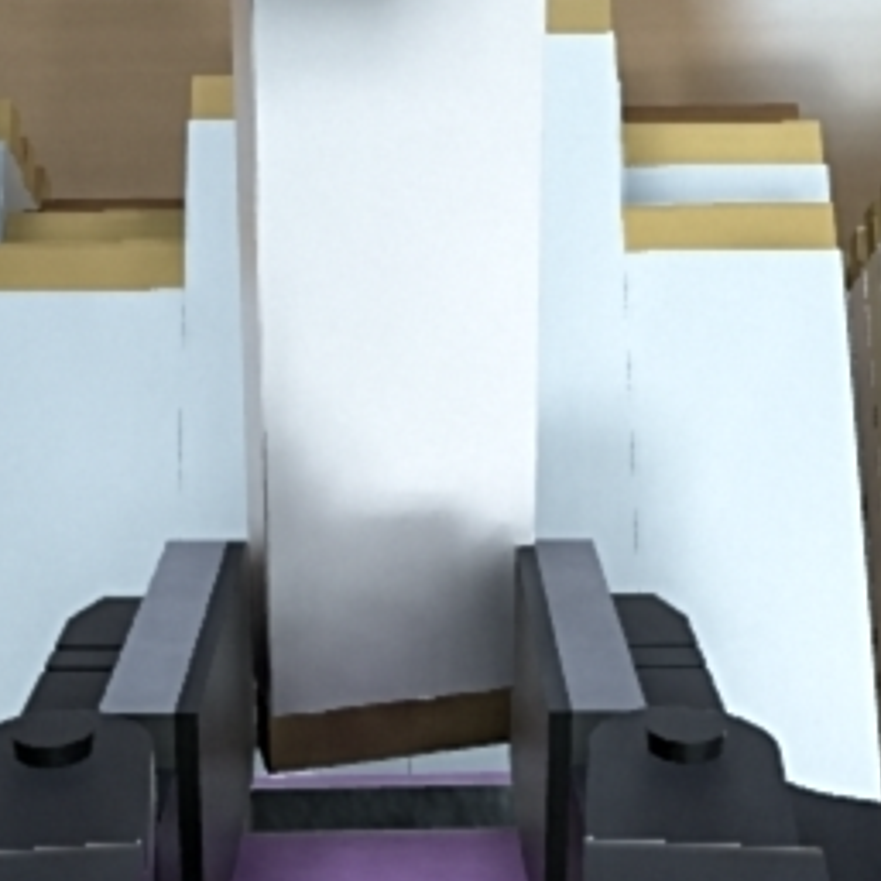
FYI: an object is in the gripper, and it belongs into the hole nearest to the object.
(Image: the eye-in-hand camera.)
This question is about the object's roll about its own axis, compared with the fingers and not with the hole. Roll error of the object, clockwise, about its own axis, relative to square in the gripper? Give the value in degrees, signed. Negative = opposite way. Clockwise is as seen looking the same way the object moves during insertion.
-14

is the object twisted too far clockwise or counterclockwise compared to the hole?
counterclockwise

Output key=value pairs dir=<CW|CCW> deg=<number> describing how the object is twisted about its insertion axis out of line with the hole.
dir=CCW deg=15

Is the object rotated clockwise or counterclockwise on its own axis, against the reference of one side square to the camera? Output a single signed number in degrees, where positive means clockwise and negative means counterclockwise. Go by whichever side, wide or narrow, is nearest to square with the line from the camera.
-14

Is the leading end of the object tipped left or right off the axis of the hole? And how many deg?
Left, 1°

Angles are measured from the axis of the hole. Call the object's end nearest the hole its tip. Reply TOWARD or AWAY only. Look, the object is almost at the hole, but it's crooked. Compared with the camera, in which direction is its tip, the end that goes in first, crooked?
AWAY

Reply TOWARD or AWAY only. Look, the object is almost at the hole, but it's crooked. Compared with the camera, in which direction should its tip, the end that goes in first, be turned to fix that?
TOWARD

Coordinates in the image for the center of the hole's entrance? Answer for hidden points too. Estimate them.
(394, 807)

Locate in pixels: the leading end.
(391, 747)

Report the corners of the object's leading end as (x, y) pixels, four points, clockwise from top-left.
(257, 751), (507, 719), (523, 743), (267, 777)

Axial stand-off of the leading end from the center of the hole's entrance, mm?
5.4 mm

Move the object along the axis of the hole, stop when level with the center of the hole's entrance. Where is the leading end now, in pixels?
(392, 807)

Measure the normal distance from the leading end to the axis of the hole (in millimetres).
0.2 mm
